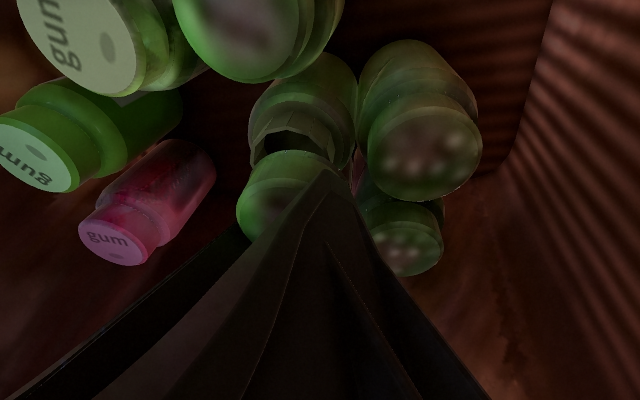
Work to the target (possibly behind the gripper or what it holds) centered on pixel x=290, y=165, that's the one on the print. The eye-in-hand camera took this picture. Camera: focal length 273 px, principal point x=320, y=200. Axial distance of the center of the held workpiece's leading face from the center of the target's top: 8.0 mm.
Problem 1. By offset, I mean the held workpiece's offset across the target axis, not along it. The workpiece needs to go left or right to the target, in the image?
Left

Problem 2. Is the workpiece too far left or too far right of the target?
right

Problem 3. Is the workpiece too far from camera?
Yes

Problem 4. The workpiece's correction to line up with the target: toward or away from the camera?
Toward

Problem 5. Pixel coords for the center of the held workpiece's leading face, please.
x=299, y=195

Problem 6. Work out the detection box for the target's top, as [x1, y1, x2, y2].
[249, 126, 331, 198]

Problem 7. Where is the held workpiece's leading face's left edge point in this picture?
x=248, y=178

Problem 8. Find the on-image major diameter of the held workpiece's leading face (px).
105

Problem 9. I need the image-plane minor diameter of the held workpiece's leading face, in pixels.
80

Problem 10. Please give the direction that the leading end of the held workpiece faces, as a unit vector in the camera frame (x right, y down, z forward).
[0.12, -0.63, 0.76]

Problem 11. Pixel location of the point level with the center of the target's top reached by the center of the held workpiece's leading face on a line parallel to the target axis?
x=303, y=183
